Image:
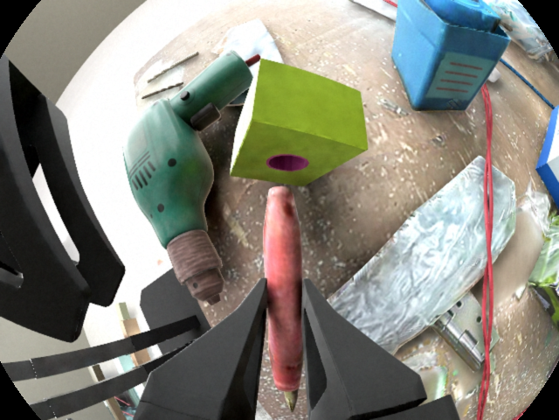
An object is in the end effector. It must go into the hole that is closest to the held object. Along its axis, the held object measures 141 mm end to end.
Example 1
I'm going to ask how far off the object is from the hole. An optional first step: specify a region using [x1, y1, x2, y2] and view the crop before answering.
[170, 130, 370, 330]
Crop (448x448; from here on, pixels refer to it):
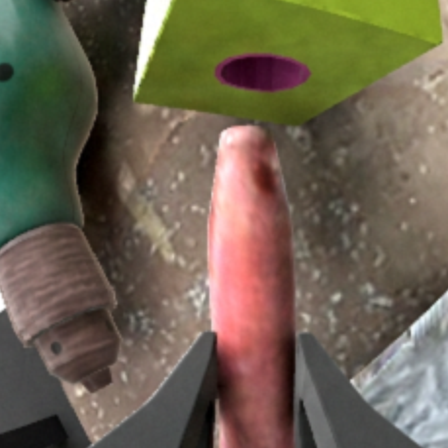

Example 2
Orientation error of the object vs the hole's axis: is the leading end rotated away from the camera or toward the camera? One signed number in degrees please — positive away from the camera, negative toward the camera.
1

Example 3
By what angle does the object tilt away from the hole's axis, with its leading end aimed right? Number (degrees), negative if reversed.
-5
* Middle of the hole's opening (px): (261, 74)
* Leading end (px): (245, 133)
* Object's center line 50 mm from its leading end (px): (251, 344)
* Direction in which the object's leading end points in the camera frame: [-0.03, -0.98, 0.18]
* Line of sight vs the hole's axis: 68°
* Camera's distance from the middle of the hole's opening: 12.4 cm

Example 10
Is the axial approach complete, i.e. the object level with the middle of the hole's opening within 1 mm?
No
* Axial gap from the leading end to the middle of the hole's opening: 0.0155 m
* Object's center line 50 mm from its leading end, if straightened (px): (234, 344)
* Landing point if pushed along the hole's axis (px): (249, 74)
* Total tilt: 5°
